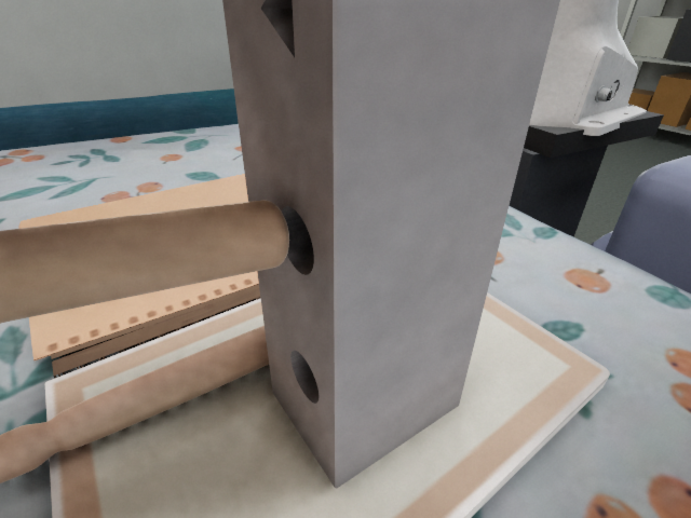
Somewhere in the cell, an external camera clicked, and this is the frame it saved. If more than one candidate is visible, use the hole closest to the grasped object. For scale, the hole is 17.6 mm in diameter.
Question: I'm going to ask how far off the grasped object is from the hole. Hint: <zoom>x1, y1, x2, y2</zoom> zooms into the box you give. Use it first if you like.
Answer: <zoom>0, 110, 370, 480</zoom>
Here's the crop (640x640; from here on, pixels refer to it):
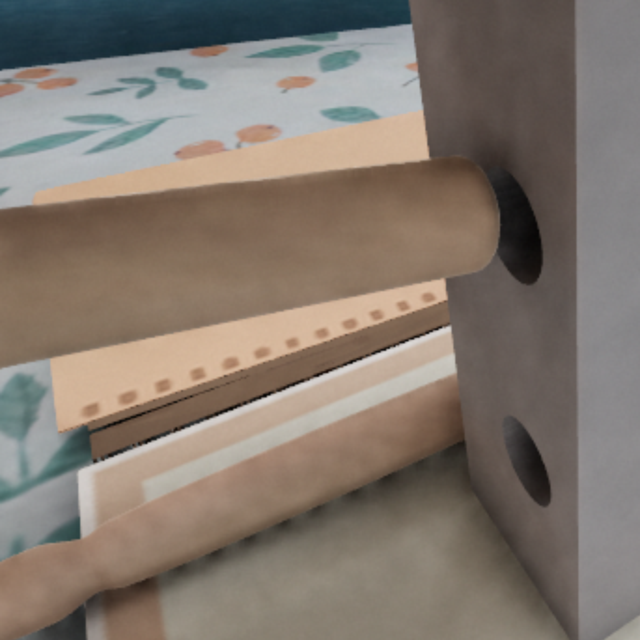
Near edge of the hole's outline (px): [536, 219]
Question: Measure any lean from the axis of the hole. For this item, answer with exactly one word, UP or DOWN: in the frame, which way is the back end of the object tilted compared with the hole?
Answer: UP
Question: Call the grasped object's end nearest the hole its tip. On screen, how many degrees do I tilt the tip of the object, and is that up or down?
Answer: 7°, up
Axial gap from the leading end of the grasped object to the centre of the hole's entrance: 1.7 mm
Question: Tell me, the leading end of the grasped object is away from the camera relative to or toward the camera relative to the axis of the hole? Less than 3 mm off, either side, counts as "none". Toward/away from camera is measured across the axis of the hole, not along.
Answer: none
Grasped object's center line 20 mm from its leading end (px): [347, 233]
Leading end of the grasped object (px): [491, 210]
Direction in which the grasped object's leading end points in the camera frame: [0.86, -0.18, 0.48]
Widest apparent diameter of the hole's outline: 123 px
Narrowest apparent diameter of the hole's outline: 48 px
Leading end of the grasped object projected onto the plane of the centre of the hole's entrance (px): [502, 206]
